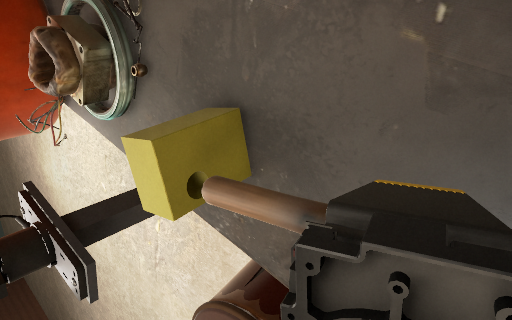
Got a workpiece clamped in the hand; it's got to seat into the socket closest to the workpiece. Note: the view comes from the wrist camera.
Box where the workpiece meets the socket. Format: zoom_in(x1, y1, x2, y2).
zoom_in(170, 90, 320, 240)
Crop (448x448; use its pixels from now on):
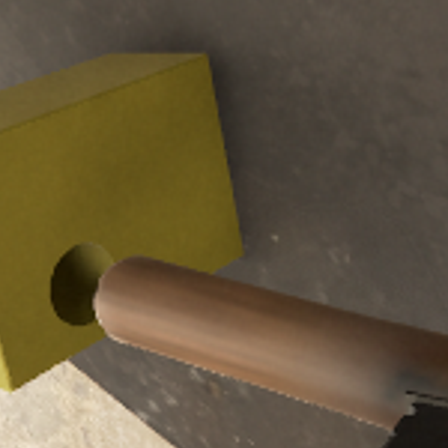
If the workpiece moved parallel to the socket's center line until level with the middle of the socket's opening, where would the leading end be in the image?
(68,282)
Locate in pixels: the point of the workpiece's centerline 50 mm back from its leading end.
(276,341)
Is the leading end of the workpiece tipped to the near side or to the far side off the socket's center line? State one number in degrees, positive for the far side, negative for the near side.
-4.6
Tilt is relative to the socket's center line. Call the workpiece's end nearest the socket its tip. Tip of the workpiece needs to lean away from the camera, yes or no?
Yes
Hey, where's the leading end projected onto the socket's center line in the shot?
(133,296)
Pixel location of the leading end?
(117,294)
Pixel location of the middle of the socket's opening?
(84,284)
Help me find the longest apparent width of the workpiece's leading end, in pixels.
74 px
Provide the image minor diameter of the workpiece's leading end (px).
50 px
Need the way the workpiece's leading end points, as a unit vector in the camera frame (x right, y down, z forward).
[-0.79, -0.16, 0.60]
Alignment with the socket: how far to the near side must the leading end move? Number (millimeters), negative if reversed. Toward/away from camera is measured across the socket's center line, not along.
-5
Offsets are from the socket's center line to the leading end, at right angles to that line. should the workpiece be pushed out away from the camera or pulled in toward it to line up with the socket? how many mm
pushed out away from the camera, 5 mm
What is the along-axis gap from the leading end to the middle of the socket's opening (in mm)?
20 mm
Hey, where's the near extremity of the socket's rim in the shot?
(51,276)
